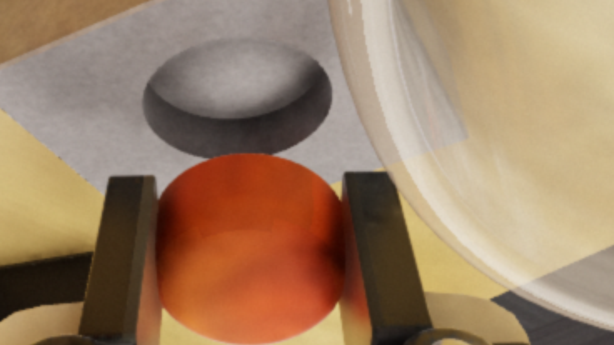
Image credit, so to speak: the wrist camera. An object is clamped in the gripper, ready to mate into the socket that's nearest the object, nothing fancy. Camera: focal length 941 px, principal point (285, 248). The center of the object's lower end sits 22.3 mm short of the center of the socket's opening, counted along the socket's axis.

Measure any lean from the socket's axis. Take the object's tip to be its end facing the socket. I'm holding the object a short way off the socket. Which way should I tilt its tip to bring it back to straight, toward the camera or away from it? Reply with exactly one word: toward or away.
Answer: toward

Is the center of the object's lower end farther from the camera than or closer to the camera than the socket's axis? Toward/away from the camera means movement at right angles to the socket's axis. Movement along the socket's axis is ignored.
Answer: farther

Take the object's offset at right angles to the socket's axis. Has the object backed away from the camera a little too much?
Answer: Yes

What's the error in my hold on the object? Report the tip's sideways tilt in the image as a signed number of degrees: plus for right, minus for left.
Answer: 4.2°

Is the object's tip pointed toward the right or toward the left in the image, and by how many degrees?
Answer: Toward the right, 4.2°
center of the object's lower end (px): (249, 224)
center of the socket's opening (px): (238, 104)
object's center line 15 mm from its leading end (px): (248, 297)
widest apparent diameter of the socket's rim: 190 px
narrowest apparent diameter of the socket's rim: 123 px
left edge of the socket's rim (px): (143, 112)
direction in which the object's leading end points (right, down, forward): [-0.01, -0.71, 0.70]
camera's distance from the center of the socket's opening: 15.7 cm
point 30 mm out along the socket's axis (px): (251, 261)
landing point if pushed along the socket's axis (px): (239, 111)
